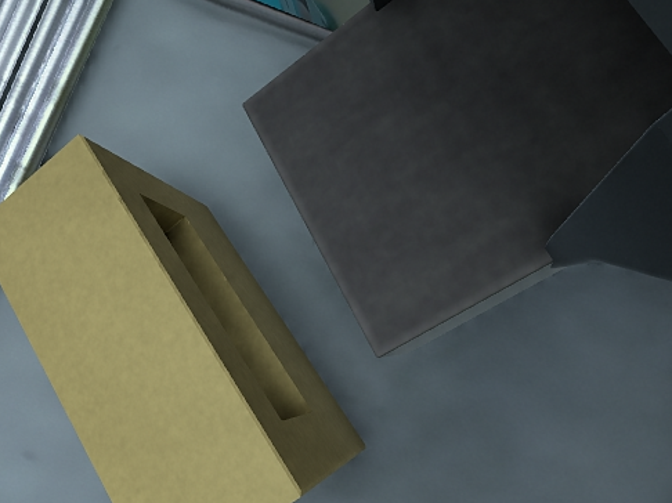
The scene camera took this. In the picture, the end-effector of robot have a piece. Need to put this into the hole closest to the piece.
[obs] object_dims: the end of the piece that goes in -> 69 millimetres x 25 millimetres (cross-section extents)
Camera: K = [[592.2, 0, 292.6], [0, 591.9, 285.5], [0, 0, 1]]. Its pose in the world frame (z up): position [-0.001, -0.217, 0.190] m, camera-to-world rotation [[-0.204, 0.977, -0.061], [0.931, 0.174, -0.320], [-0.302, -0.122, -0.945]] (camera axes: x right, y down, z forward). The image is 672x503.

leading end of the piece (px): (324, 231)
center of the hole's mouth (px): (227, 304)
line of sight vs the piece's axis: 76°
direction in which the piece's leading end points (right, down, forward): [-0.80, 0.51, 0.33]
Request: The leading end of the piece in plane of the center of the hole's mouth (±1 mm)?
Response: no
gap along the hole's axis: 33.3 mm
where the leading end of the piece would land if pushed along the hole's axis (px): (220, 311)
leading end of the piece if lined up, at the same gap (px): (325, 228)
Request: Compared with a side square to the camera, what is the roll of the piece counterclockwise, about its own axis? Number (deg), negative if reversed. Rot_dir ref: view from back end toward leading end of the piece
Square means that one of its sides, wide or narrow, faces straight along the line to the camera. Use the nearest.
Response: -19
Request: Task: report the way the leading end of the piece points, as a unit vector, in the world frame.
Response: [0.64, -0.76, -0.13]
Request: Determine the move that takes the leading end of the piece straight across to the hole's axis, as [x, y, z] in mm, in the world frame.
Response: [-2.1, -2.2, -8.3]
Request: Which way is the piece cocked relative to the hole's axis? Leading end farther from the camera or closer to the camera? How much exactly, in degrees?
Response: 9° farther
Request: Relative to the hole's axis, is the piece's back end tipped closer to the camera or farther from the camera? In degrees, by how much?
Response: 9° closer
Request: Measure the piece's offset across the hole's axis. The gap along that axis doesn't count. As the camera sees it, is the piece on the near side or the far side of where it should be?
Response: the near side
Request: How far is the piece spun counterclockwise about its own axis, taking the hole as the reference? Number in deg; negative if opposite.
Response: -1
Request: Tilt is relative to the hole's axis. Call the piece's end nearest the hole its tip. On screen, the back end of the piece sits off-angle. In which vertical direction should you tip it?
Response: Up
